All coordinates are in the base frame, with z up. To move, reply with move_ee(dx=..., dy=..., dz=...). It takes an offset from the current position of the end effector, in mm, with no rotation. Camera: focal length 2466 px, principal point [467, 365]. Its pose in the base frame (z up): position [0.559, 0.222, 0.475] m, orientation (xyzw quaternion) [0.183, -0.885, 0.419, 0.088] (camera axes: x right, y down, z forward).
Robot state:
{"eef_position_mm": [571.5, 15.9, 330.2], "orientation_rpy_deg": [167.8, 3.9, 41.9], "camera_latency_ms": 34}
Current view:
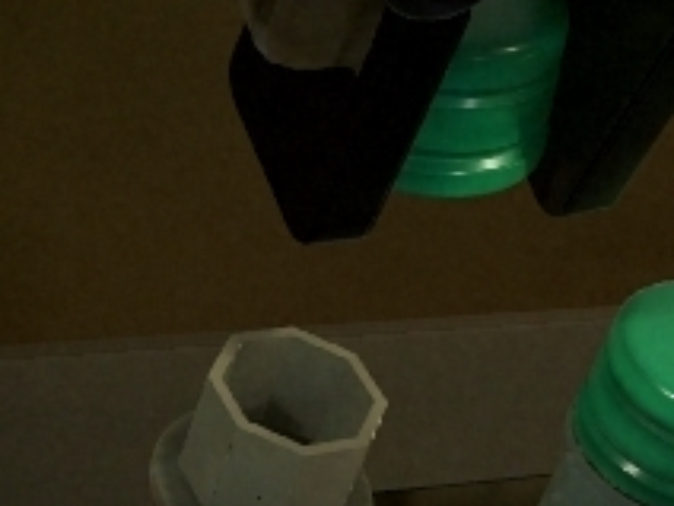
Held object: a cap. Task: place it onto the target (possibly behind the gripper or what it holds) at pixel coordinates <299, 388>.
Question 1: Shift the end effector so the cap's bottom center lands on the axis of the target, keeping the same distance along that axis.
move_ee(dx=2.0, dy=3.5, dz=0.0)
